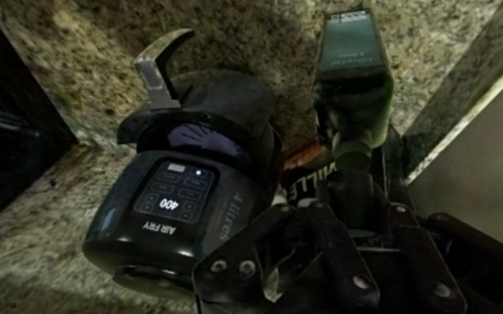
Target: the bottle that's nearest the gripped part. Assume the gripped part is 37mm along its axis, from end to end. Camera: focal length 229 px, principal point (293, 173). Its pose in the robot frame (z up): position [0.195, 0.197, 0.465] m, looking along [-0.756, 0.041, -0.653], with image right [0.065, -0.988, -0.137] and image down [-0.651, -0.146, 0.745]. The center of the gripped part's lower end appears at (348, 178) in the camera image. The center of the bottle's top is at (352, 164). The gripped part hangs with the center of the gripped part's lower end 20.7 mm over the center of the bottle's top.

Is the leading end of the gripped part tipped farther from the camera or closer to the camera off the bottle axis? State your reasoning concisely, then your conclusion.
If it were straight, the gripped part would be seen about 49° from end-on
It's seen about 67° from end-on
Its rear end leans 67 - 49 = 18° farther from the camera, so its leading end points closer to the camera
=> Closer
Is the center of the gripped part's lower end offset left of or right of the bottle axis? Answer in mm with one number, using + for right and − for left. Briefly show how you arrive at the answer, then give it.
Leading end at (348, 178), bottle at (352, 164)
Gap along the axis ≈ 20.7 mm
Pushed straight on, it lands at (347, 157)
Its miss has a component of 4.8 px left
Scale that way ≈ 1.36 px/mm
Offset = 4.8 / 1.36 = 3.5 mm
=> -3.5
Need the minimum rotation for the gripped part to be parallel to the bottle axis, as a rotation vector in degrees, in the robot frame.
[-5, 17, 0]
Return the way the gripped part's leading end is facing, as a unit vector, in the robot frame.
[0.30, 0.09, -0.95]
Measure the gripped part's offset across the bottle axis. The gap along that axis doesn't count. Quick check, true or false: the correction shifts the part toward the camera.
False
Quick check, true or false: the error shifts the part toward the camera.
True
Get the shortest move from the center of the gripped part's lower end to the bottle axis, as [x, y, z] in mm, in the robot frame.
[-6.6, -5.5, 0.0]
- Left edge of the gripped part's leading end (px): (325, 179)
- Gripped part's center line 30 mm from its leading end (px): (349, 221)
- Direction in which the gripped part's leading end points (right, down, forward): [0.06, -0.91, 0.40]
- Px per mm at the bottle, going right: 1.3
